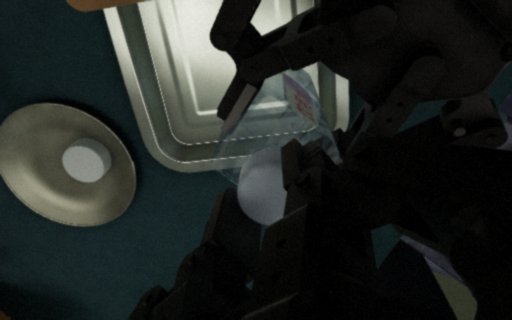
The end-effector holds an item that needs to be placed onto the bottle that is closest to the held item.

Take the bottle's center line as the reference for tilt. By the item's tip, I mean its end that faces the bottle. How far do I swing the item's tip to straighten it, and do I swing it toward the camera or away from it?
4°, toward the camera

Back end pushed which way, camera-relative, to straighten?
Away from the camera.

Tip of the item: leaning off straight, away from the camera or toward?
Away
